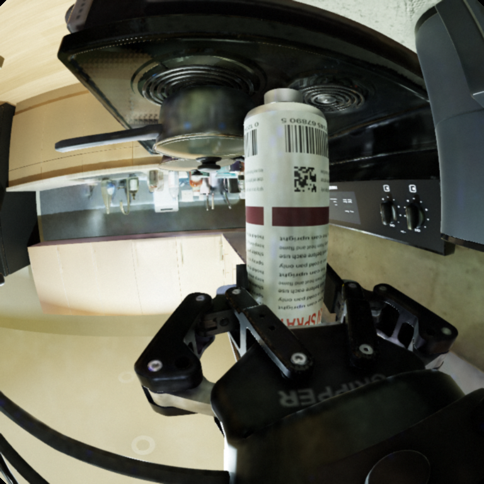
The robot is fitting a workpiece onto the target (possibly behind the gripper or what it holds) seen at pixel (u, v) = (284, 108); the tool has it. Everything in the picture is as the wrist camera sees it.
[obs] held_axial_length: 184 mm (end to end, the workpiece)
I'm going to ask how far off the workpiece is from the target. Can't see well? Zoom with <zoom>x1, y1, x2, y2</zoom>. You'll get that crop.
<zoom>190, 80, 380, 270</zoom>
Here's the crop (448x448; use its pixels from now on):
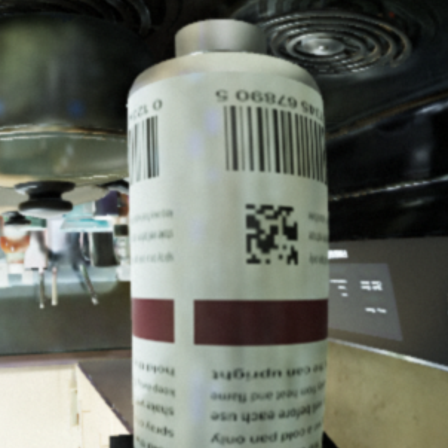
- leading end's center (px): [224, 84]
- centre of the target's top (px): [222, 67]
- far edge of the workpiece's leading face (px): [225, 110]
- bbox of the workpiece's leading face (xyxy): [132, 49, 315, 110]
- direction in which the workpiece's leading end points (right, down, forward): [-0.02, -0.98, -0.19]
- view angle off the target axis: 68.7°
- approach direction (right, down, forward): [-0.02, -0.98, -0.20]
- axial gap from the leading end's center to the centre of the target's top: 7.0 mm
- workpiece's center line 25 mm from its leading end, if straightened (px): [227, 171]
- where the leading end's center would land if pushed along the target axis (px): [222, 61]
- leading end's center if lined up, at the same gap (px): [223, 89]
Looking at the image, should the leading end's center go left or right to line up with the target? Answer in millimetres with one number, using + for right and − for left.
-0.3
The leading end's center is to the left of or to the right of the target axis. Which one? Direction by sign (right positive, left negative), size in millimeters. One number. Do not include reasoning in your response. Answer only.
0.3
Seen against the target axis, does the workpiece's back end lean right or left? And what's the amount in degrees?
0.0°
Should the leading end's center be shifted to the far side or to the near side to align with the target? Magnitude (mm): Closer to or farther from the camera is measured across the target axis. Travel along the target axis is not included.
4.4 mm to the far side
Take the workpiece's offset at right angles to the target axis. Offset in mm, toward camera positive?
4.4 mm
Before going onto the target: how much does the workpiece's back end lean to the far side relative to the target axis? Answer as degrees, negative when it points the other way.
-0.1
